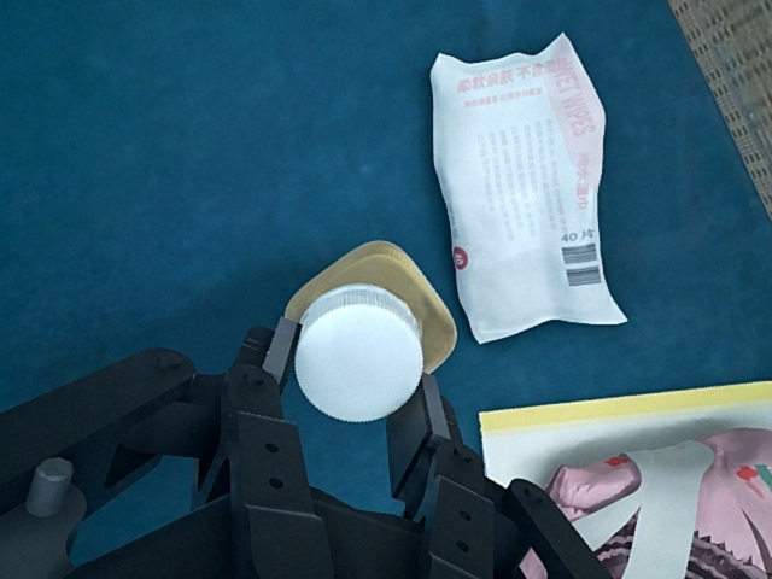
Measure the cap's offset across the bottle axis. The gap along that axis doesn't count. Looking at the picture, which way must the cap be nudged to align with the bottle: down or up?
Up
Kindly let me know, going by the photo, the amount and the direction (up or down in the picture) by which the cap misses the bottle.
Down, 1.4 mm
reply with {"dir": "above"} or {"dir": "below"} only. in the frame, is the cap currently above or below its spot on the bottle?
{"dir": "below"}
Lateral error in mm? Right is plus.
-5.4 mm
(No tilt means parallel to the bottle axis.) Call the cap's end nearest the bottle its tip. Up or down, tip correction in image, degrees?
Down 16°
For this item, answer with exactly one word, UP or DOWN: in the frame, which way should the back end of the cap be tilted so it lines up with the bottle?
UP
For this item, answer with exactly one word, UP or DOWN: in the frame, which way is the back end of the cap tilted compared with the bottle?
DOWN
